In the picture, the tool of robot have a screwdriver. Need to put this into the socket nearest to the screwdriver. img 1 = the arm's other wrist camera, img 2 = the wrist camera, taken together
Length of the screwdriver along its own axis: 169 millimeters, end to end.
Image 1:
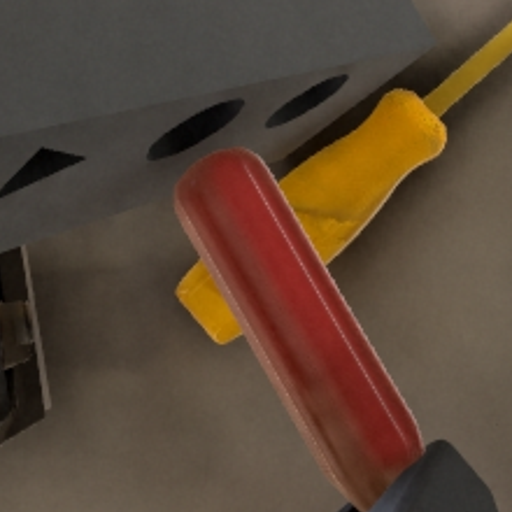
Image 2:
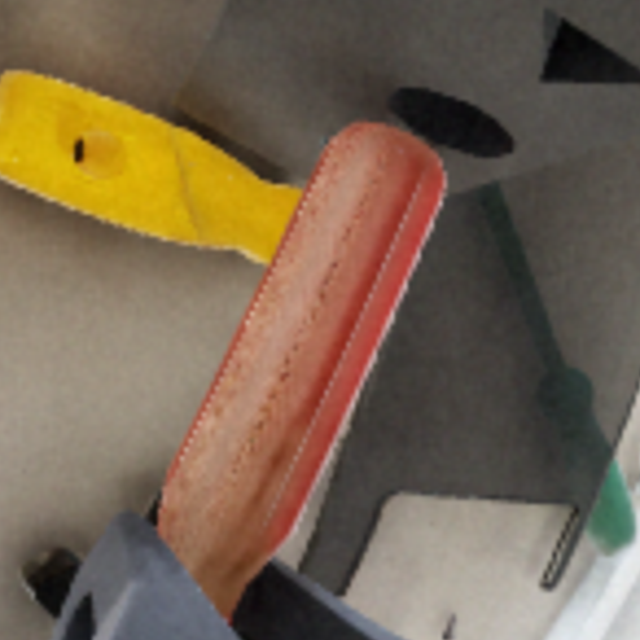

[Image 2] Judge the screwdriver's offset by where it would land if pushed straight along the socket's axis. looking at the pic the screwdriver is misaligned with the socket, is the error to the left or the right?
to the left

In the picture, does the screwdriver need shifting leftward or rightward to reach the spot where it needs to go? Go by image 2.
It needs shifting rightward.

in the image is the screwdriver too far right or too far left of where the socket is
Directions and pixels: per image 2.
too far left

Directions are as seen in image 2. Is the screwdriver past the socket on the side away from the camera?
Yes

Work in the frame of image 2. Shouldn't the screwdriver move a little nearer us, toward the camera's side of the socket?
Yes
